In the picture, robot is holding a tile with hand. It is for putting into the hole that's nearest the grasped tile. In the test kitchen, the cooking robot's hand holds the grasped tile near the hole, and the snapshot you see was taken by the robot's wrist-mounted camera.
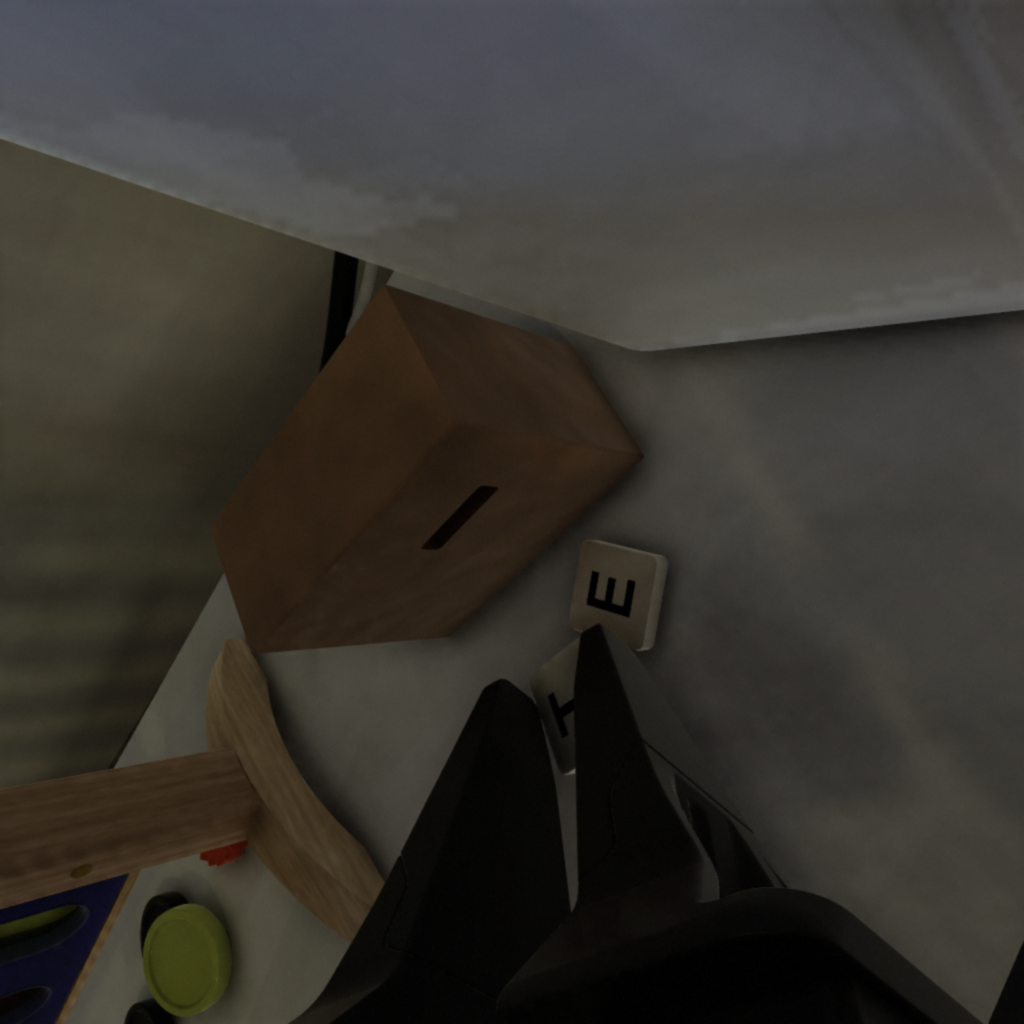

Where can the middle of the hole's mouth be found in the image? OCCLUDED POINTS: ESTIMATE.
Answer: (458, 519)
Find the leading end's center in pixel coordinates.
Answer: (563, 653)
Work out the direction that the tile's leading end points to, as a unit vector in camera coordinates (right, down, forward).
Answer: [-0.31, -0.84, 0.45]
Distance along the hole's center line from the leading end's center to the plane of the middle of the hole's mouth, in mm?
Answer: 30.8 mm
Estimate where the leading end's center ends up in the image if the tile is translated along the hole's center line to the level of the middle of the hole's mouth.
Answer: (492, 517)
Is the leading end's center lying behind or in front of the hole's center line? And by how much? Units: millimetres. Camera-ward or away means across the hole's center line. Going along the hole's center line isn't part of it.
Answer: Behind, 6.1 mm
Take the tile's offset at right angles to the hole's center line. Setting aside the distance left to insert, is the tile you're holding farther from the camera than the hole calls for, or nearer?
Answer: Farther
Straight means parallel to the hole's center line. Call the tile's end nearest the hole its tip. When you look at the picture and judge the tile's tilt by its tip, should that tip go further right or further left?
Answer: The tip should go further left.
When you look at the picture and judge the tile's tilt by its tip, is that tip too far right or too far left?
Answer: The tip is too far right.
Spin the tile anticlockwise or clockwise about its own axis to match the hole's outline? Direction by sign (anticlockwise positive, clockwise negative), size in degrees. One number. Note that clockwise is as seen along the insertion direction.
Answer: -9
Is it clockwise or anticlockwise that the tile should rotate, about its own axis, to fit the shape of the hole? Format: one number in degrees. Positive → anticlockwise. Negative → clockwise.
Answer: -9
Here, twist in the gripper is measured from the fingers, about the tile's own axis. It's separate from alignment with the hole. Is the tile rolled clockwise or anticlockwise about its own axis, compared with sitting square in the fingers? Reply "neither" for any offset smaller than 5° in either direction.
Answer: Anticlockwise
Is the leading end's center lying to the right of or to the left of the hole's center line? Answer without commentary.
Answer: Right
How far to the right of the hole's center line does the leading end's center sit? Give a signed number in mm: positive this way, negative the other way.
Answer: +6.0
